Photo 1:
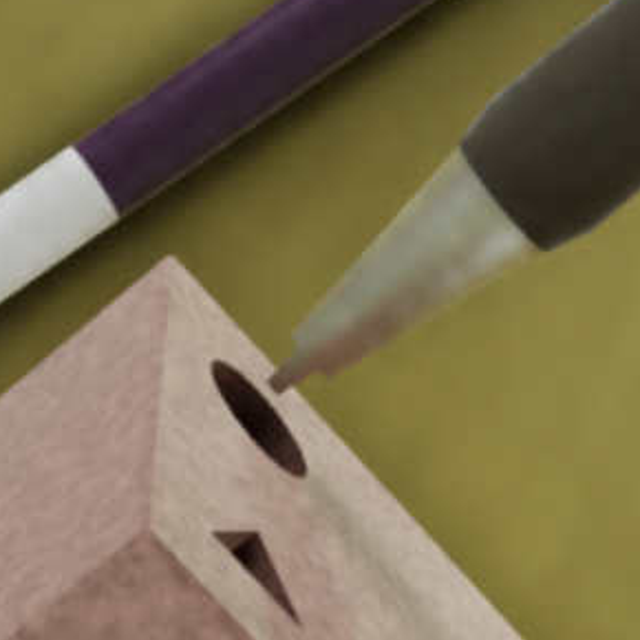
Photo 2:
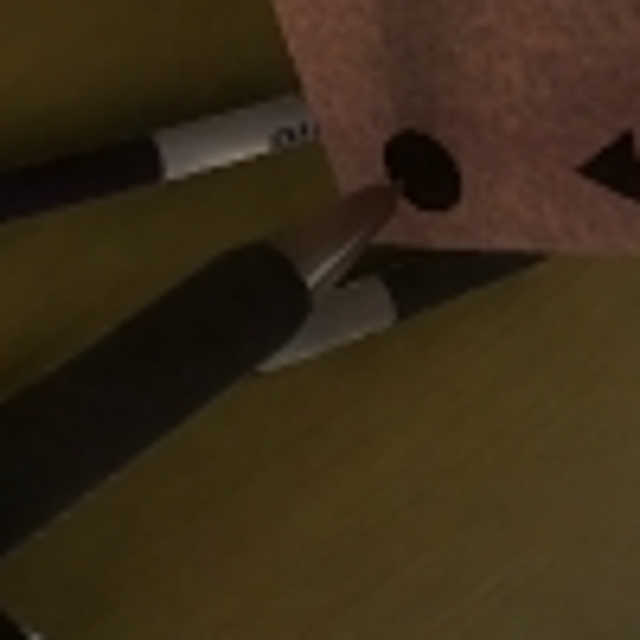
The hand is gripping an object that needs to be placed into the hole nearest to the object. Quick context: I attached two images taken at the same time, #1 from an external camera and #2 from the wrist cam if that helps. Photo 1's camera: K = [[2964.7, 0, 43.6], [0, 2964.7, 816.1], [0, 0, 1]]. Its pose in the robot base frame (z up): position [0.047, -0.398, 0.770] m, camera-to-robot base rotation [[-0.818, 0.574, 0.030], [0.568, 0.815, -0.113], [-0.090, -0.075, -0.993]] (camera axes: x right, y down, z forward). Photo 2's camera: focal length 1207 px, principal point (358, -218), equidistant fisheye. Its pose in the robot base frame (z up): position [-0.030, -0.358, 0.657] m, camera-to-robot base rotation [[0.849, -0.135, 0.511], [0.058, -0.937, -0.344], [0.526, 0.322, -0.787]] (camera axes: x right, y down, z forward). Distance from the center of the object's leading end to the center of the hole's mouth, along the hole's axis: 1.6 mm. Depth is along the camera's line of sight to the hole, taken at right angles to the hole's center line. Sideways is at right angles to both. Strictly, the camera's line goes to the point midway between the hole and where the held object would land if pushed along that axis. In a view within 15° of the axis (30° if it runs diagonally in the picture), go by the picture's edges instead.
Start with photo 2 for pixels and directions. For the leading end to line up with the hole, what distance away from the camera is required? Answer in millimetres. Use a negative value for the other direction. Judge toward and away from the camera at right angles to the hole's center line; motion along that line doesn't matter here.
-1.8
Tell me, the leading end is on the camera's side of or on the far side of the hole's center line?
Far side
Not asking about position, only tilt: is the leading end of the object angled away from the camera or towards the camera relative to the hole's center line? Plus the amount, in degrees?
Towards, 1 degree
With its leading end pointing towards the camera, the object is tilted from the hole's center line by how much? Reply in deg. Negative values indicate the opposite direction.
1
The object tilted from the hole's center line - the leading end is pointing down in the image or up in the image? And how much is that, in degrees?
0 degrees
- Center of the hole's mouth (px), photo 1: (259, 418)
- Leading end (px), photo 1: (273, 387)
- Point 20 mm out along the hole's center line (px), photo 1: (509, 216)
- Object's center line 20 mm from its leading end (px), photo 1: (520, 180)
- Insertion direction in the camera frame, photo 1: [-0.74, 0.56, 0.38]
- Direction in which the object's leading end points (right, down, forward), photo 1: [-0.73, 0.58, 0.37]
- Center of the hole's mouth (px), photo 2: (422, 172)
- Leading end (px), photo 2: (400, 184)
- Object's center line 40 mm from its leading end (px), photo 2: (93, 418)
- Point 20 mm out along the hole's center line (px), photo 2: (288, 277)
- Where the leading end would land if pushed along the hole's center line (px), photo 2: (410, 176)
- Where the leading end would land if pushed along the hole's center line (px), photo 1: (254, 402)
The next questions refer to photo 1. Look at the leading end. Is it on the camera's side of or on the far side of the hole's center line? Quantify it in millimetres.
Far side, 1.6 mm
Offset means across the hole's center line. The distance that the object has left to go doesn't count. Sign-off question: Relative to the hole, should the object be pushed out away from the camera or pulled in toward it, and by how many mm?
In toward the camera, 1.6 mm
